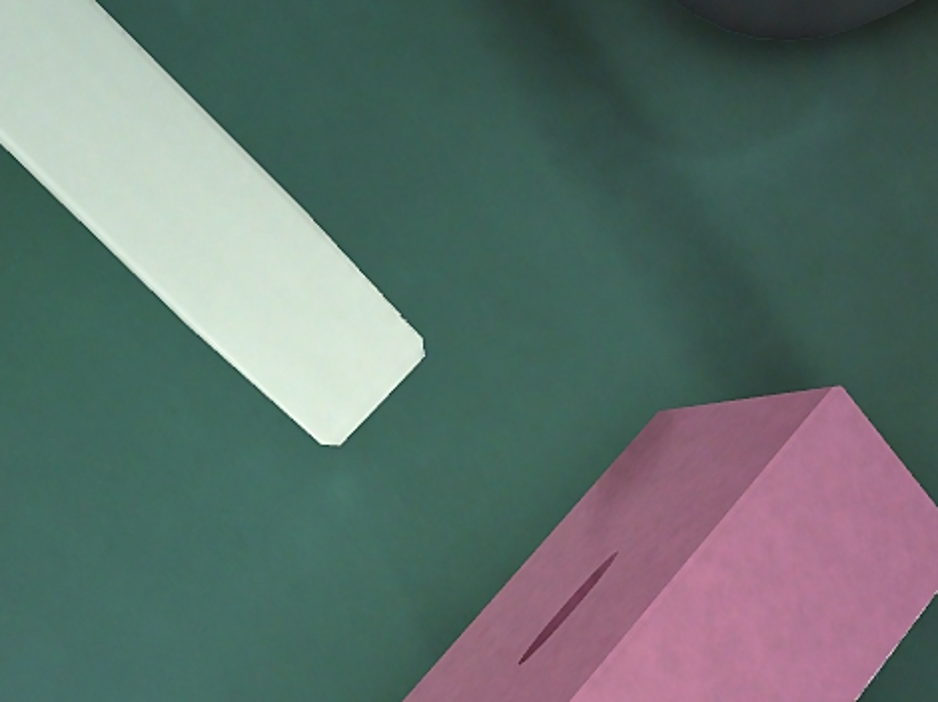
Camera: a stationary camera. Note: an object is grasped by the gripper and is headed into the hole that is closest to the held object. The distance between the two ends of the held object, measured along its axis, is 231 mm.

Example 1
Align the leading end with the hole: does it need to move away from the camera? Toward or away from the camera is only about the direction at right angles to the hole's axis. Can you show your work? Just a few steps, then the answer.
Leading end at (382, 400), hole at (568, 607)
Gap along the axis ≈ 33.2 mm
Pushed straight in, it lands at (576, 606)
Its miss has a component of 4.3 px toward the camera
Scale that way ≈ 3.05 px/mm
Offset = 4.3 / 3.05 = 1.4 mm
Final answer: yes

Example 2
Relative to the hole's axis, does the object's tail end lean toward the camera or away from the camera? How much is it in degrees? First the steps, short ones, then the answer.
If it were straight, the object would be seen about 81° from end-on
It's seen about 86° from end-on
Its tail end leans 86 - 81 = 5° away from the camera, so its leading end points toward the camera
Final answer: away, 5°

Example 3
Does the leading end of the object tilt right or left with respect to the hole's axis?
right

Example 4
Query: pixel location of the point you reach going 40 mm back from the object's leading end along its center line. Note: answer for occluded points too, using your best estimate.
(100, 124)

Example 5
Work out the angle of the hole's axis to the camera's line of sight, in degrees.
69°

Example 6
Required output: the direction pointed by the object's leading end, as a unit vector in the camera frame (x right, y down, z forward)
[0.69, 0.68, 0.24]
